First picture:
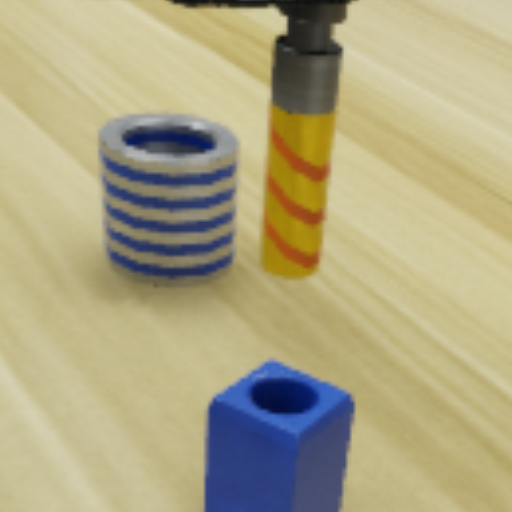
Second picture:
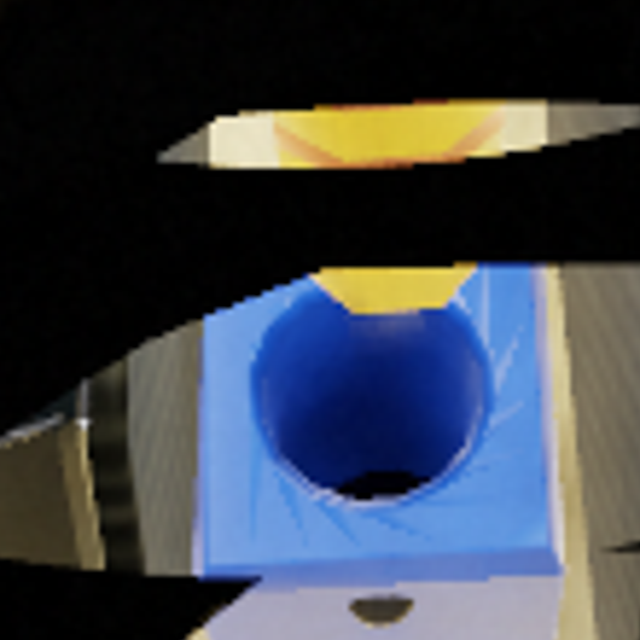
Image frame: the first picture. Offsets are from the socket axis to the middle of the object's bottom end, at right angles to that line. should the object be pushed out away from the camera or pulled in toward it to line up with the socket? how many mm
pushed out away from the camera, 1.6 mm
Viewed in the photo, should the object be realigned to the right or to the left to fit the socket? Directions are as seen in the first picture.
Right
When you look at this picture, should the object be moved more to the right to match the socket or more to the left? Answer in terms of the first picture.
right
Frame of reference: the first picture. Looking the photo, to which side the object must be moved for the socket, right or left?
Right
